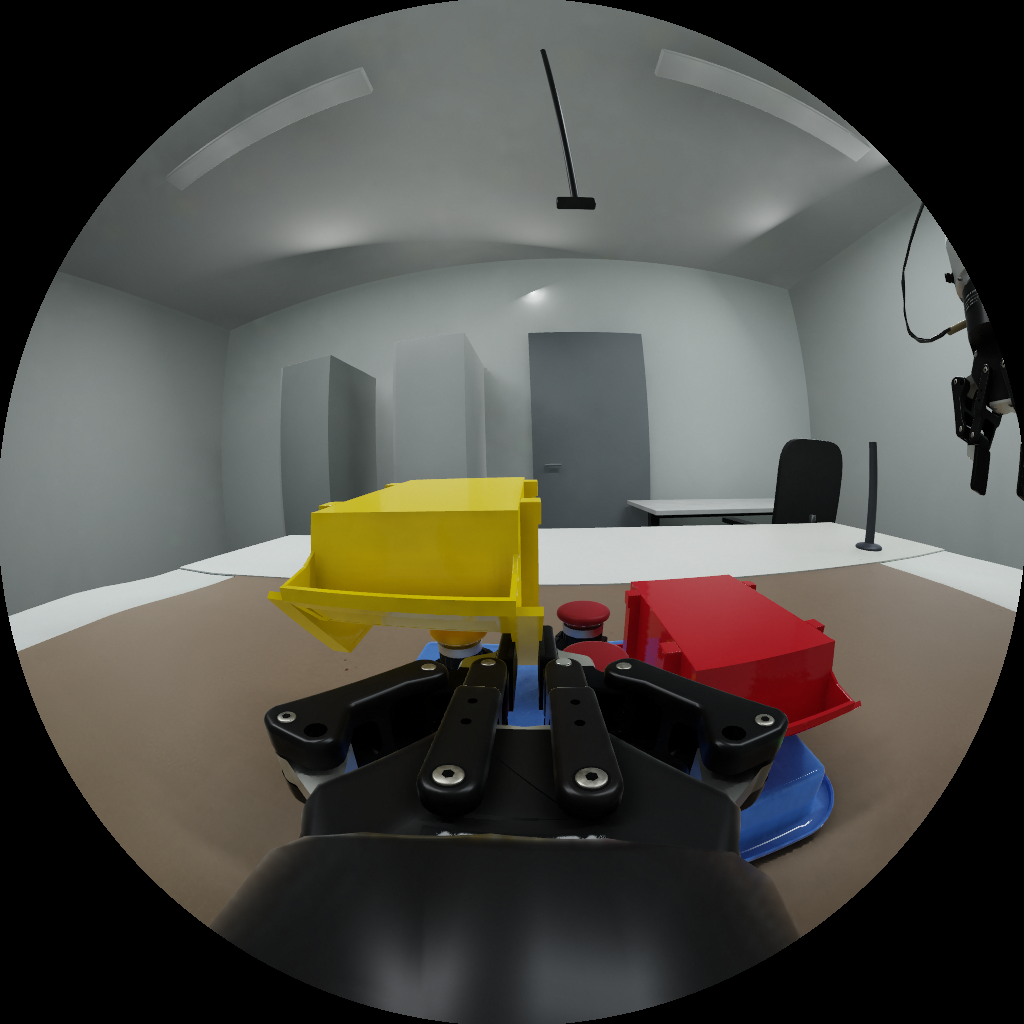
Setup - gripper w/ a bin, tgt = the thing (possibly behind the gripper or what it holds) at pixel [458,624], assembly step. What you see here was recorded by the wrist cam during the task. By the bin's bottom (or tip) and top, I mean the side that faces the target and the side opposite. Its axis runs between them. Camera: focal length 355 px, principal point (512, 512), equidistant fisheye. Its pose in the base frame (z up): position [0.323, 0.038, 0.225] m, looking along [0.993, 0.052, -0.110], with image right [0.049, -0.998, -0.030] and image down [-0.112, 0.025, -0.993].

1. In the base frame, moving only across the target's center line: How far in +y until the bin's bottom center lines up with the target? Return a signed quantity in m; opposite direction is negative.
-0.0010
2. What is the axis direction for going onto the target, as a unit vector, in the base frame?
[0.00, 0.00, -1.00]
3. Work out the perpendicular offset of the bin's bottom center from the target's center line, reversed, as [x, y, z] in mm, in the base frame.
[-2.3, -1.0, 0.0]
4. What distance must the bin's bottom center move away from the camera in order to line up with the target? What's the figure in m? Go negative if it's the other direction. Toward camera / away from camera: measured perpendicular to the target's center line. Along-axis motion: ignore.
-0.0024
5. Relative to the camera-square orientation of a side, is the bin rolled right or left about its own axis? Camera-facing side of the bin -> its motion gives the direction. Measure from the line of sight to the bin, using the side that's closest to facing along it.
left
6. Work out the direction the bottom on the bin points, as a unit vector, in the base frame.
[0.08, 0.01, -1.00]
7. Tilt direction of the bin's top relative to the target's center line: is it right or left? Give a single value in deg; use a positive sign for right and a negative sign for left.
-0.3
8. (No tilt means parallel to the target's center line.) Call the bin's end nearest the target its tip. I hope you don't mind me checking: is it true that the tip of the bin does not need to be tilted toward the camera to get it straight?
No
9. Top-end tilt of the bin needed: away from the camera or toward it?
The top end needs tilting 4.4° away from the camera.
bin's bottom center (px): (455, 602)
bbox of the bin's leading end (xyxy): [332, 566, 540, 666]
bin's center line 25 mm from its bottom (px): (452, 567)
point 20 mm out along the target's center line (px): (455, 596)
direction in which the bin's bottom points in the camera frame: [0.02, 0.98, 0.19]
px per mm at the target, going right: 1.5
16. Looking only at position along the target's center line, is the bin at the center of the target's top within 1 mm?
no
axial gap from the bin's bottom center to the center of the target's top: 0.0149 m
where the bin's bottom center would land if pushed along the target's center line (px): (457, 623)
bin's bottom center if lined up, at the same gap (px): (456, 604)
